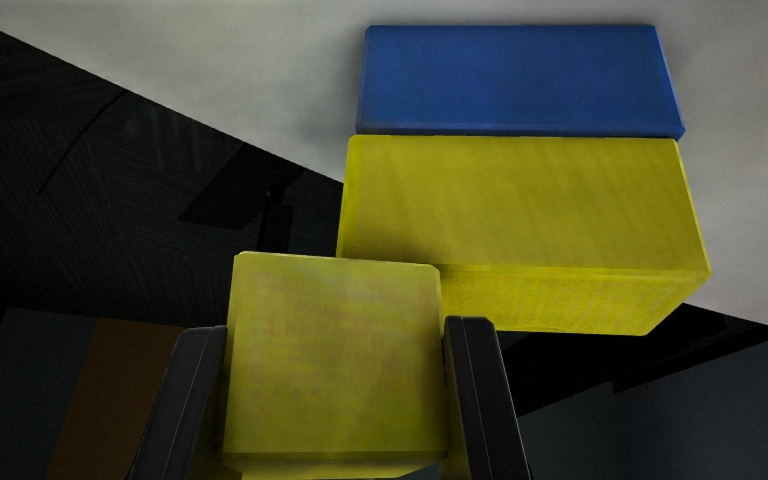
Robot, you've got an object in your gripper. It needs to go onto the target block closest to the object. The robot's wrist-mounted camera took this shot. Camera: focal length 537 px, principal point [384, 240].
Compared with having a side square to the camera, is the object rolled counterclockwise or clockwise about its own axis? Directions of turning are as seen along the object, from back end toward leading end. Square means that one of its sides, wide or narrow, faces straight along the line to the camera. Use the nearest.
Clockwise
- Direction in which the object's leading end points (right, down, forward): [-0.04, -0.88, 0.47]

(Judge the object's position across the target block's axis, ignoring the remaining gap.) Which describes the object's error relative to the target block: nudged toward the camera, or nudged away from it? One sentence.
It's nudged toward the camera.
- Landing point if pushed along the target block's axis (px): [329, 280]

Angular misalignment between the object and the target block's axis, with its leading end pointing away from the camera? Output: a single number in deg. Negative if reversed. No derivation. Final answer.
-1
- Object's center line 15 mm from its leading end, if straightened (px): [317, 384]
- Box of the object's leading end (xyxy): [234, 247, 442, 327]
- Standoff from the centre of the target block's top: 0.27 cm

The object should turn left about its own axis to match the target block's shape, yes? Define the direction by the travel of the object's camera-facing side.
Yes

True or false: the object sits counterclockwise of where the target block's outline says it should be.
False.

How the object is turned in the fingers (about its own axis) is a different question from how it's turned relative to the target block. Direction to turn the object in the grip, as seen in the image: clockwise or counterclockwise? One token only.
counterclockwise

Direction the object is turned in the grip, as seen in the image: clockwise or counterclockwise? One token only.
clockwise
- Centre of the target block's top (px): [507, 305]

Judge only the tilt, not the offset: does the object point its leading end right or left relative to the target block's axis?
Left

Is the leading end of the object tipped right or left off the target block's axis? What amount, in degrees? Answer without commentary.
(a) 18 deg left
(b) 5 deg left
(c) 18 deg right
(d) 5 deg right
b
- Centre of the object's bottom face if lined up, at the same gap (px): [508, 318]
